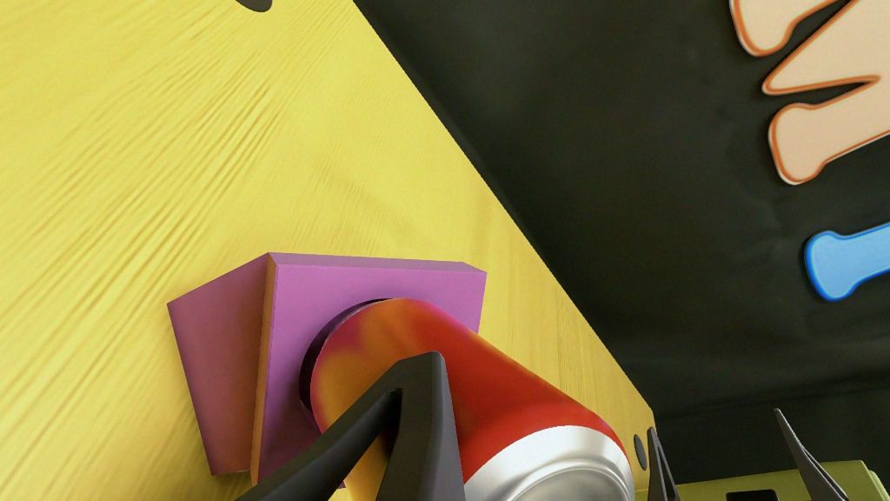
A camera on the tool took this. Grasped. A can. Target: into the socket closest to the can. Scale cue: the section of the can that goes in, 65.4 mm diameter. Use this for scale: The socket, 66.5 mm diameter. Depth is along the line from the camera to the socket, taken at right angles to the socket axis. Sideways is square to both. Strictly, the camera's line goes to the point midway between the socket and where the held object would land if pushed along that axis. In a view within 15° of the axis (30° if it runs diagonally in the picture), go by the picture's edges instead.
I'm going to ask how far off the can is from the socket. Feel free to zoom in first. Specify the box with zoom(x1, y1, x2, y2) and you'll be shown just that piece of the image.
zoom(130, 121, 510, 501)
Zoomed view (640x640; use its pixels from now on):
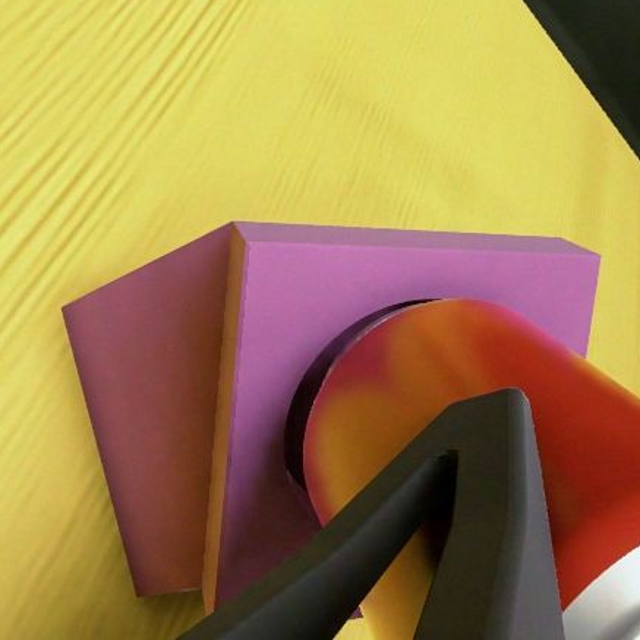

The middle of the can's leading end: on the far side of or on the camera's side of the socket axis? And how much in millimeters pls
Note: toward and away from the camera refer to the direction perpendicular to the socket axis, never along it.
Camera's side, 5 mm

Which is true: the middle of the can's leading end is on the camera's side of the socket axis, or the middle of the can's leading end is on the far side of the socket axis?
Camera's side

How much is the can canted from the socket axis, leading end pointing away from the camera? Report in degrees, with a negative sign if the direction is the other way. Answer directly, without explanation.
-0.1

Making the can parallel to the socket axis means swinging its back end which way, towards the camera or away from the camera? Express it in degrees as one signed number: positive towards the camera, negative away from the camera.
0.1

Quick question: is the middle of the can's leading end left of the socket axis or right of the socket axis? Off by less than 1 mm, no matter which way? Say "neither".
Right

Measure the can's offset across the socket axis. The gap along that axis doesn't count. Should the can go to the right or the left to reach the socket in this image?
The left

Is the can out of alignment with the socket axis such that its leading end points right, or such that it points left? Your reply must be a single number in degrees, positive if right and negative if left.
0.2

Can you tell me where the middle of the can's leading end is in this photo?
[422, 404]

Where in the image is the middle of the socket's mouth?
[417, 424]

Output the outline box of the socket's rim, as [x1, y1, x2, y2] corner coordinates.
[284, 298, 533, 545]

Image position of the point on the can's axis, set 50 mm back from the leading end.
[504, 502]

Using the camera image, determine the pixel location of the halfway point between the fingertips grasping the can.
[583, 527]

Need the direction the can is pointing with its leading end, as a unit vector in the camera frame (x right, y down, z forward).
[-0.44, -0.19, 0.88]

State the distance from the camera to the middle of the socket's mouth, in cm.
21.6 cm

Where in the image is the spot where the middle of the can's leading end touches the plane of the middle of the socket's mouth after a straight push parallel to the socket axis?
[419, 400]
